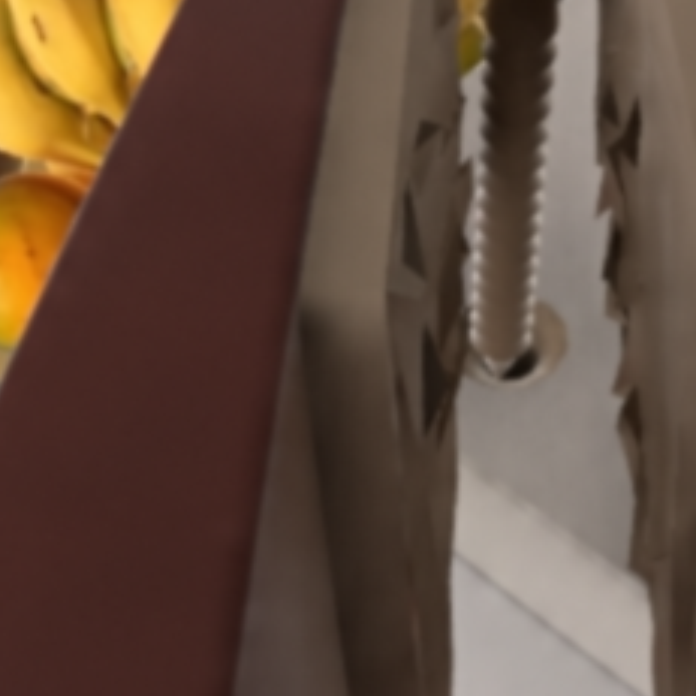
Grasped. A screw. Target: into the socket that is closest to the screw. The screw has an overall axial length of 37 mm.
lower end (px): (497, 382)
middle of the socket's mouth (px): (509, 340)
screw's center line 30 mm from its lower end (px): (521, 23)
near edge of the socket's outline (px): (512, 381)
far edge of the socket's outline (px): (505, 300)
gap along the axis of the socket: 2.8 mm
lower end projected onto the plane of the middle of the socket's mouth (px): (499, 406)
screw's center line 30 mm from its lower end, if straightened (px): (466, 20)
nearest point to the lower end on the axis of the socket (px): (507, 315)

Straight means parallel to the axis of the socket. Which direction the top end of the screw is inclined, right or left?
It is inclined to the right.

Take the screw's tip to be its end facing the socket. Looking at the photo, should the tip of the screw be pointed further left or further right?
It should be pointed further right.

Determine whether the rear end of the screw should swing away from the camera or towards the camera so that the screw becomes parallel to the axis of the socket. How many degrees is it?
away, 1 degree

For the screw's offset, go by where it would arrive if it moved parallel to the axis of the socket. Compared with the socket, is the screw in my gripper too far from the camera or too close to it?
It's too close to the camera.

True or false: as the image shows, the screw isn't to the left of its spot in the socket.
False

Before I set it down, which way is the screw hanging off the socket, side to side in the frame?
Left
